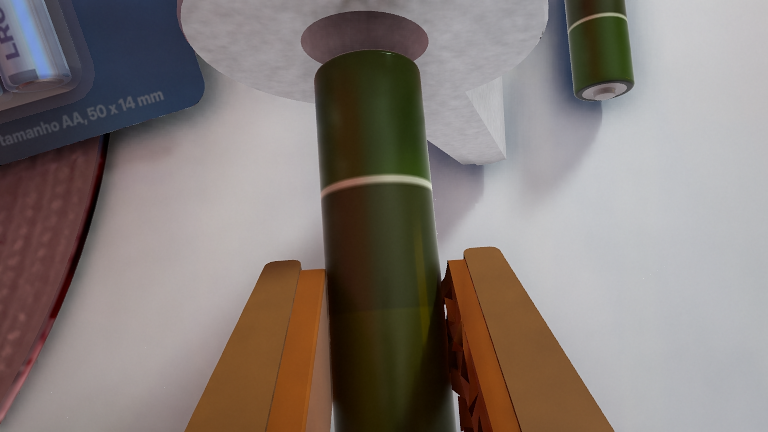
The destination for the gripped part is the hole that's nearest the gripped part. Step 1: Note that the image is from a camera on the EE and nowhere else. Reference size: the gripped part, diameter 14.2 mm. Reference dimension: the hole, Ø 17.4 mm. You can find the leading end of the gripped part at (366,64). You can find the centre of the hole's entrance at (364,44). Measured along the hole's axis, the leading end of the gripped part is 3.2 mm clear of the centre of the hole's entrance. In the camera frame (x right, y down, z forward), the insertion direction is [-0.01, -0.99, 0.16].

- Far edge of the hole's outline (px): (365,71)
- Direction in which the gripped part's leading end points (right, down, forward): [-0.08, -0.97, 0.22]
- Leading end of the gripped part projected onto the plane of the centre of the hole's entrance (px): (365,42)
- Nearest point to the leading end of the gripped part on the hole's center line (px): (365,66)
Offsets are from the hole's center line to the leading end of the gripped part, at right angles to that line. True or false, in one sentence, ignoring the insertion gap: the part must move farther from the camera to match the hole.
True, it must move farther from the camera.
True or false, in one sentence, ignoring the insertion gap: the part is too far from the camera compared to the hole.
False, it is not too far from the camera.
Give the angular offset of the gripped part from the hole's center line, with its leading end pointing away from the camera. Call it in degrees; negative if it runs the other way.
3
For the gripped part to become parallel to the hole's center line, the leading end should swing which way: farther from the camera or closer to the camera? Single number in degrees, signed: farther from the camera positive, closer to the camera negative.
-3
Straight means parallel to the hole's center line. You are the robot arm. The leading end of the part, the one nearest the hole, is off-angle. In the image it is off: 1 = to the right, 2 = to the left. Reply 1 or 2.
2
